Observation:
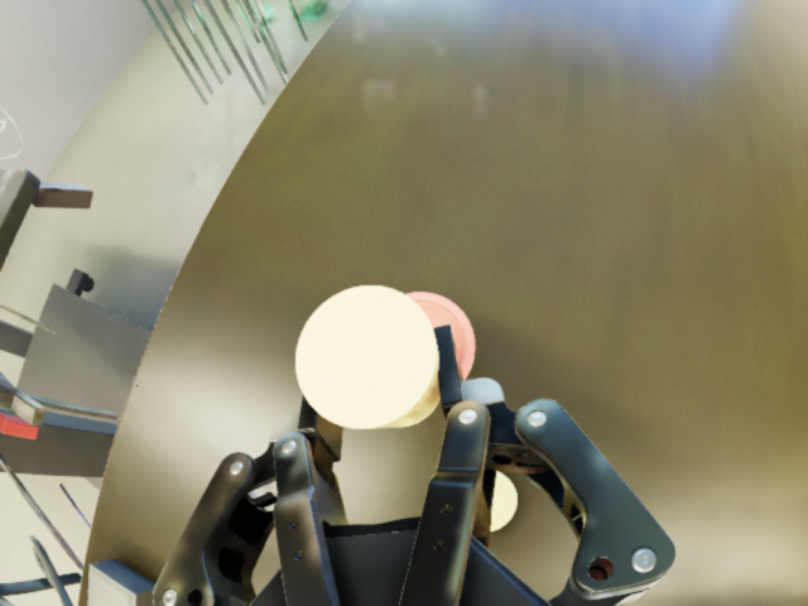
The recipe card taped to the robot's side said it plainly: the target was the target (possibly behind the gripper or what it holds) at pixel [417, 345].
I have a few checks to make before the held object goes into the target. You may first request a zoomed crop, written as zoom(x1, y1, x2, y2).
zoom(200, 240, 520, 560)
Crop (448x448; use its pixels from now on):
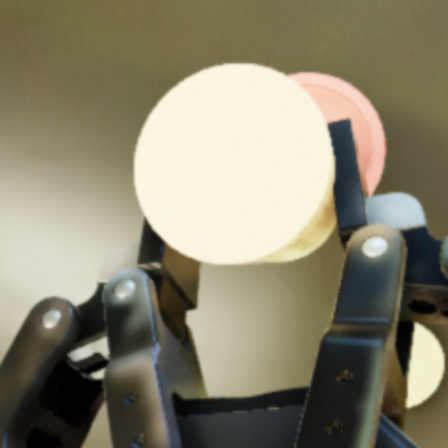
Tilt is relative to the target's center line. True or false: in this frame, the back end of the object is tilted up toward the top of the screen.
True
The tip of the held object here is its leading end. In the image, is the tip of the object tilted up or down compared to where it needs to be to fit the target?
down
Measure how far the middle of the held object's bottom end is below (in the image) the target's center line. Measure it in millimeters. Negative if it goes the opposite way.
20.7
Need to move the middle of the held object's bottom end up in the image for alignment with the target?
Yes
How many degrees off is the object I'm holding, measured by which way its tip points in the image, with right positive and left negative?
5°
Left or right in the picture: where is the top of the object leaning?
Left
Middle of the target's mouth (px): (305, 147)
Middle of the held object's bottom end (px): (279, 200)
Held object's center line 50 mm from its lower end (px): (230, 161)
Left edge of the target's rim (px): (238, 149)
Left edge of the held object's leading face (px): (220, 202)
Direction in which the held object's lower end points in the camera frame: [0.21, 0.35, 0.91]
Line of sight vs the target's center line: 15°
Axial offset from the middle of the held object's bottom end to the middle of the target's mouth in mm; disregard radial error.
Can't tell exactly when looking along the axis: roughly 11 to 32 mm. A look from the side would settle it.
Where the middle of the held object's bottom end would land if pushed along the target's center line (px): (287, 208)
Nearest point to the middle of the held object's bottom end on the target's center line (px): (299, 134)
